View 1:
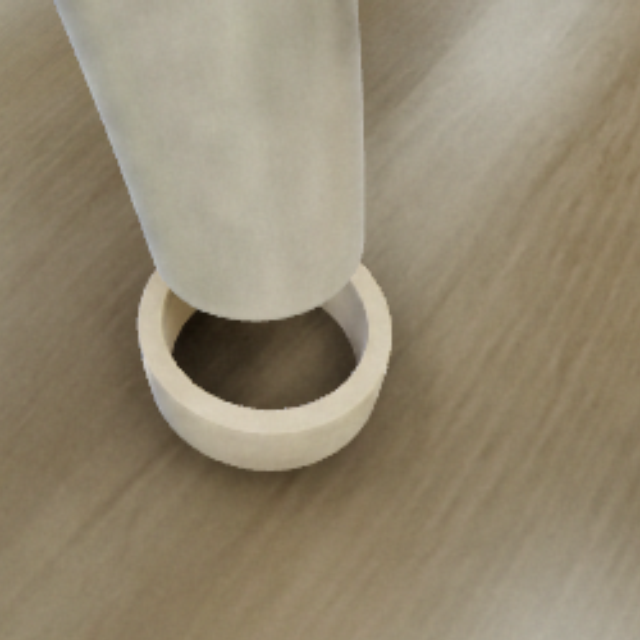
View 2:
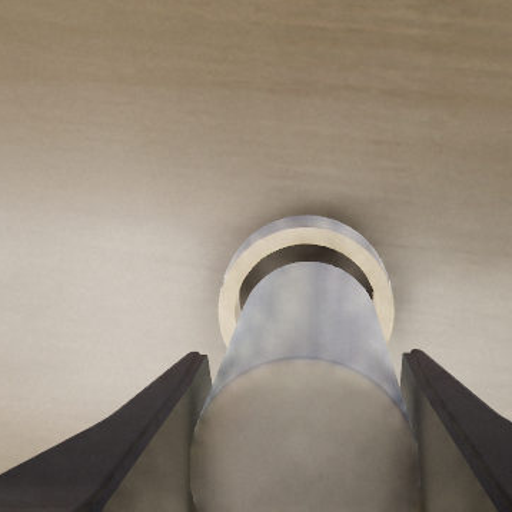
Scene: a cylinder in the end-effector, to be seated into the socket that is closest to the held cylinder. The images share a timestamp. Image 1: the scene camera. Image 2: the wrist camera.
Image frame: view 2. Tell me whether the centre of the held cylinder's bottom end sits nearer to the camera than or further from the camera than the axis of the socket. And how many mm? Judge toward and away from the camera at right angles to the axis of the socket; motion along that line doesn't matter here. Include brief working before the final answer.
View 2: leading end at (309, 328), socket at (305, 313)
View 1: leading end at (257, 239), socket at (265, 317)
Let g be the gap along the axis, d the offset away from view 2's camera, and s the offset to the right in view 2
s ≈ 0.6 mm
In view 2 it looks 3.4 mm out along the axis: 0.28 g + 0.96 d = 3.4
In view 1 it looks 11.0 mm out along the axis: 0.56 g - 0.36 d + 0.75 s = 11.0
Solving: g = 17.8 mm, d = -1.6 mm
=> nearer, 1.6 mm

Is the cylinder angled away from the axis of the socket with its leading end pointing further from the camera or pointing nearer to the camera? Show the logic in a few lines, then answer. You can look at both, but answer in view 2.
Leading end at (309, 328)
50 mm back along its center line: (307, 392)
If it were straight, that would be at (311, 419)
The difference has a component of 26.7 px nearer to the camera
At about 5.74 px/mm, that's 26.7 / 5.74 = 4.7 mm
Its back end leans asin(4.7 / 50) = 5° that way, so its leading end points further from the camera
=> further

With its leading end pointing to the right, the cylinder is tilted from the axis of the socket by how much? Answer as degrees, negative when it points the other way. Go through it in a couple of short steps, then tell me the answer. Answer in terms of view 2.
Leading end at (309, 328)
50 mm back along its center line: (307, 392)
If it were straight, that would be at (311, 419)
The difference has a component of 3.4 px to the left
At about 6.09 px/mm, that's 3.4 / 6.09 = 0.6 mm
Its back end leans asin(0.6 / 50) = 1° that way, so its leading end points to the right
=> 1

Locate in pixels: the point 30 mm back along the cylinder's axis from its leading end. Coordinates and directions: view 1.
(226, 66)

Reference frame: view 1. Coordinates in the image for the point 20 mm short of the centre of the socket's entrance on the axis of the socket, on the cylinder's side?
(265, 236)

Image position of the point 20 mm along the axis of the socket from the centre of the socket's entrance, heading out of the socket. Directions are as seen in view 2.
(306, 339)

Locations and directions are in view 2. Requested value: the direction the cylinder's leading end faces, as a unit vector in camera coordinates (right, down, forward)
[0.09, -0.11, 0.99]

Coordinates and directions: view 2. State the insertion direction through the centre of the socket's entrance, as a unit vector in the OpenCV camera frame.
[0.07, -0.20, 0.98]

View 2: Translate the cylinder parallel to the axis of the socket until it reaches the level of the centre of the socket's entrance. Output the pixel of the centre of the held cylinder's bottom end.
(308, 306)

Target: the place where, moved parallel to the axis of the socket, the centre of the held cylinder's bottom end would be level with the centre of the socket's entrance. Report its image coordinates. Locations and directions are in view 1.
(257, 310)

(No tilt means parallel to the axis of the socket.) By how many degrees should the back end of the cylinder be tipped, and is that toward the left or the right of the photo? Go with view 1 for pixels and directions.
5°, toward the right.

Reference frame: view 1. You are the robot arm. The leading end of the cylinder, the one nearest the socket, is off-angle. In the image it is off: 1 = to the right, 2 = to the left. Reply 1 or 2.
1
